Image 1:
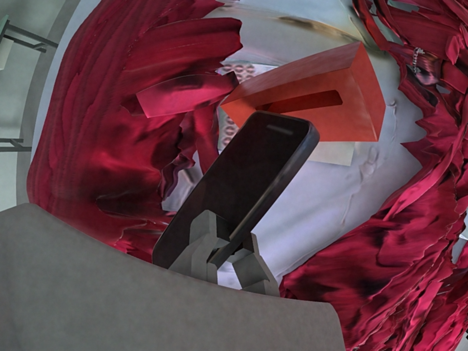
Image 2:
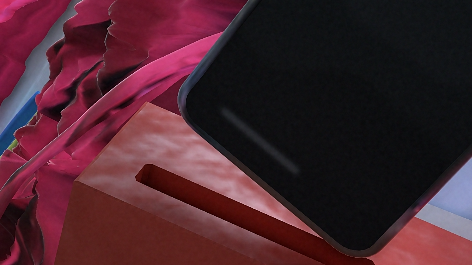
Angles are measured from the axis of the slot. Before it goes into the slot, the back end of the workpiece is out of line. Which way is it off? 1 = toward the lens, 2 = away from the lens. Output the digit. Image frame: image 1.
2
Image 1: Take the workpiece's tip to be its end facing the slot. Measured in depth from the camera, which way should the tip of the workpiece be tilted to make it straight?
Away from the camera
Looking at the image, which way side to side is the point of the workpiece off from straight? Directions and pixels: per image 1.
Right
